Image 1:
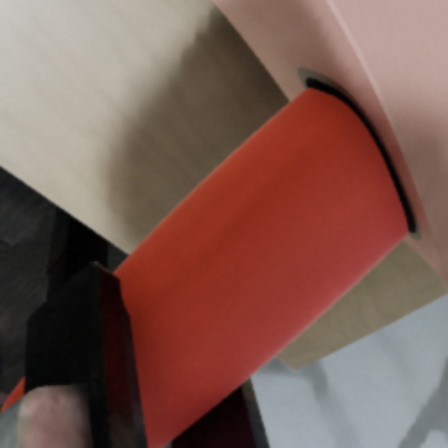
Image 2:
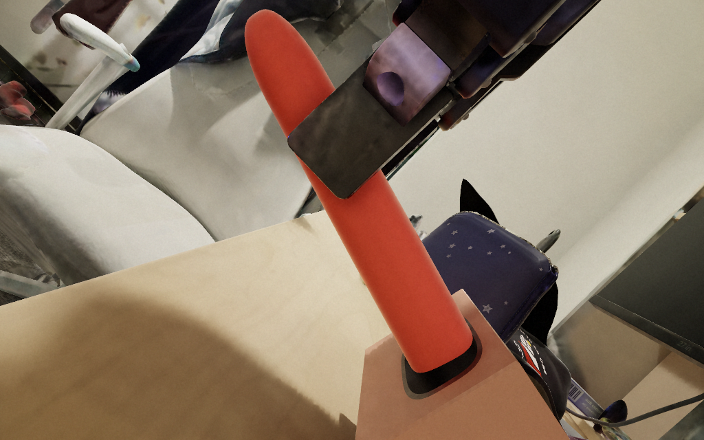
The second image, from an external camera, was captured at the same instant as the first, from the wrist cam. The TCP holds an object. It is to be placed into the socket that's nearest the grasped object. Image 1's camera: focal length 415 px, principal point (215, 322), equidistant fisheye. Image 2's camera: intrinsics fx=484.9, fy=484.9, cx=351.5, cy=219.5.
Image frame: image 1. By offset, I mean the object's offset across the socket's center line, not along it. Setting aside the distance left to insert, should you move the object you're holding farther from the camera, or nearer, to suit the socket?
Farther
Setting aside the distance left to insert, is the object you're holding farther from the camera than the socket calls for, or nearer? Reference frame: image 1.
Nearer
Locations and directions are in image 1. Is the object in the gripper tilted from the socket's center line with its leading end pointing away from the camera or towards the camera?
away
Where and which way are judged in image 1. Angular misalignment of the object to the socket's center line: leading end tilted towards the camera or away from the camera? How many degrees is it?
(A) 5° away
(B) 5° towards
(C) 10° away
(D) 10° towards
A
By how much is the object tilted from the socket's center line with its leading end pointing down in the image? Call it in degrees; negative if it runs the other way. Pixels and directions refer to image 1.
-2
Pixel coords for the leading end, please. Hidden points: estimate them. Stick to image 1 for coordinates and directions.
(362, 168)
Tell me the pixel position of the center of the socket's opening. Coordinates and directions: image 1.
(367, 161)
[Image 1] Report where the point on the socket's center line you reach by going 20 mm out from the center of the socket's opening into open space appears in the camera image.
(296, 222)
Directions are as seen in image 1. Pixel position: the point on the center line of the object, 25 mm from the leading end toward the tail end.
(273, 249)
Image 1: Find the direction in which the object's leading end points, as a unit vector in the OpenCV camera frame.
[0.72, -0.67, -0.19]
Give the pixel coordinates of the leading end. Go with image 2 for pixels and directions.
(438, 340)
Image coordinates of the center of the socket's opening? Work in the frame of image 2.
(437, 351)
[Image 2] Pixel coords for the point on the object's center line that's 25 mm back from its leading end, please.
(397, 266)
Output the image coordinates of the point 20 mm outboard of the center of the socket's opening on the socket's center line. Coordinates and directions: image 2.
(400, 295)
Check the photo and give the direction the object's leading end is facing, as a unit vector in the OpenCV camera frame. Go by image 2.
[0.48, 0.88, 0.00]
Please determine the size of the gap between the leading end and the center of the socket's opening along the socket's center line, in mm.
2
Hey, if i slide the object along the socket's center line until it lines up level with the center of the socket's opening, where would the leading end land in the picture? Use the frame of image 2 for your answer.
(442, 347)
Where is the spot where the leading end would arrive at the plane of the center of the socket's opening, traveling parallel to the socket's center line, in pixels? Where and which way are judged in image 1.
(370, 161)
